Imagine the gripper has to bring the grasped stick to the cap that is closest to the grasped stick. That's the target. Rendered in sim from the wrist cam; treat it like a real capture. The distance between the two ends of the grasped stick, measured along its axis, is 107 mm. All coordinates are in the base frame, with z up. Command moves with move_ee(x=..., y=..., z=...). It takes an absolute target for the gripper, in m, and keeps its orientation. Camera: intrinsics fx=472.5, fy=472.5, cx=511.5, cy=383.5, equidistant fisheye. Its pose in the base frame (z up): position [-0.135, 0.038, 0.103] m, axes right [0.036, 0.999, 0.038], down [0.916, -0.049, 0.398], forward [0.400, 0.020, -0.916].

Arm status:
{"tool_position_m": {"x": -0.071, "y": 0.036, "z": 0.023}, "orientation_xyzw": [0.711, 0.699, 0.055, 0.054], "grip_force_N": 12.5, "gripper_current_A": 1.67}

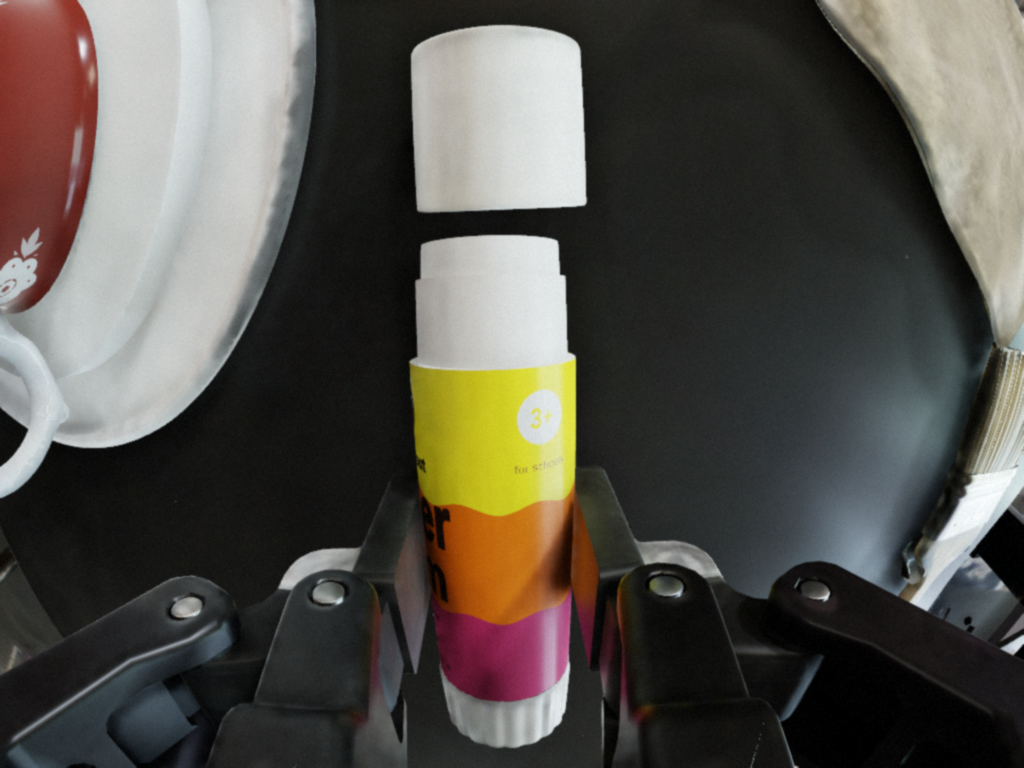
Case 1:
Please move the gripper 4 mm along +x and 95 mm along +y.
move_ee(x=-0.067, y=0.131, z=0.023)
